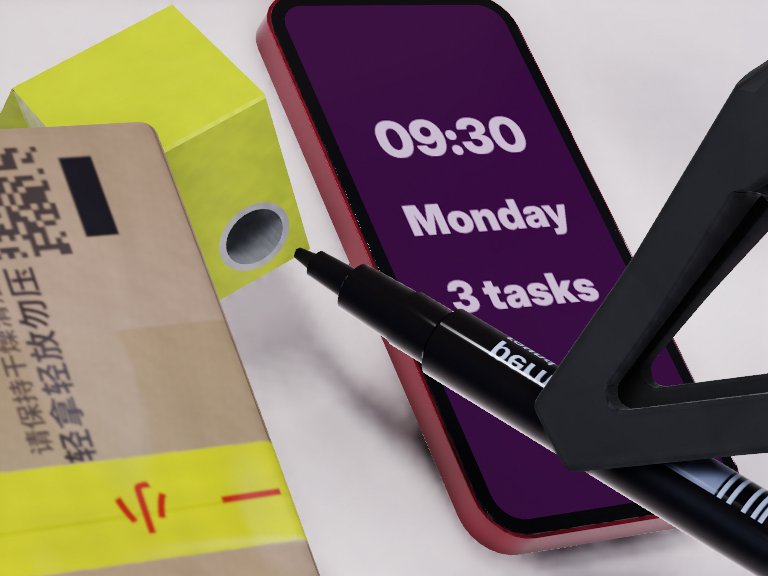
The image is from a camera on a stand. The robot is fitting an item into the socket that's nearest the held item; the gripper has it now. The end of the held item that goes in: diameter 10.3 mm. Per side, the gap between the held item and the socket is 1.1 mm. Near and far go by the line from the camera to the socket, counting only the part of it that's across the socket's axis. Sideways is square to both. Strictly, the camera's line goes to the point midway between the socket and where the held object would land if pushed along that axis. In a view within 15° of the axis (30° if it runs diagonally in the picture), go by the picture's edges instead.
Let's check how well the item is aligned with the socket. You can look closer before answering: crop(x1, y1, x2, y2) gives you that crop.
crop(200, 180, 460, 440)
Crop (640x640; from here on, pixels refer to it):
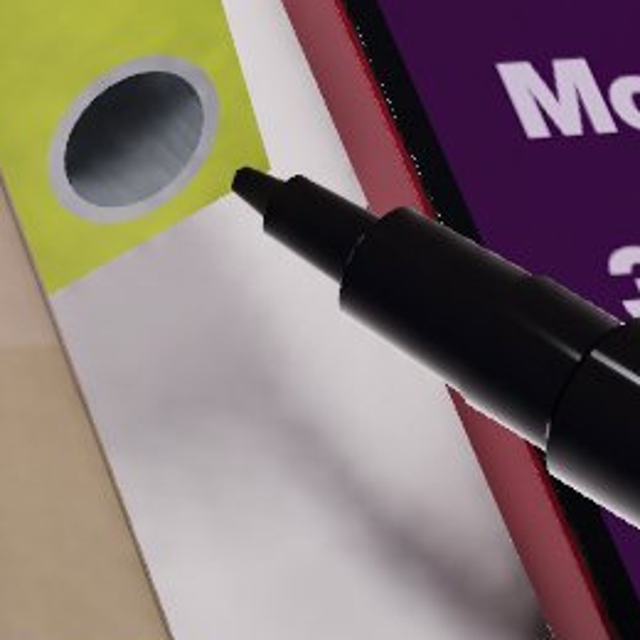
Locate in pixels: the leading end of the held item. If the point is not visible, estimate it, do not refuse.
x=231, y=173
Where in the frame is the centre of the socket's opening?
x=134, y=139
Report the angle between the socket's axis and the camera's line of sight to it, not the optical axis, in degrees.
44°
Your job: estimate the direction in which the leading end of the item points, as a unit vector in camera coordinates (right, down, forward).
[-0.79, -0.47, 0.40]
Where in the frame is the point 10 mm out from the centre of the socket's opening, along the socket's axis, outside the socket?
x=196, y=205
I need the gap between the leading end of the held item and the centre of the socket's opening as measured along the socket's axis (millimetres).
2.0 mm
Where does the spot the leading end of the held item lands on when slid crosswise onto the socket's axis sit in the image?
x=146, y=152
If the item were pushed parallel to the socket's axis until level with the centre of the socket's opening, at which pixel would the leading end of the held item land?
x=218, y=160
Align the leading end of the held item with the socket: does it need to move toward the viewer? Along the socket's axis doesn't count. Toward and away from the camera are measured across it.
Yes
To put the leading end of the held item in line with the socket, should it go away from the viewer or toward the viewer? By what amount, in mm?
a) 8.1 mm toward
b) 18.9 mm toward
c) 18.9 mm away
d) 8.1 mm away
a
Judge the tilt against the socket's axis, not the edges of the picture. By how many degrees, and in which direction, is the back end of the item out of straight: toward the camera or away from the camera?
18°, away from the camera
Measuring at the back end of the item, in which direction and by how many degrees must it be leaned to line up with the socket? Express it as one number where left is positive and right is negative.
+14°
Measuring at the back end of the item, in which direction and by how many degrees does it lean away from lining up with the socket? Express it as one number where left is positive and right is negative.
-14°
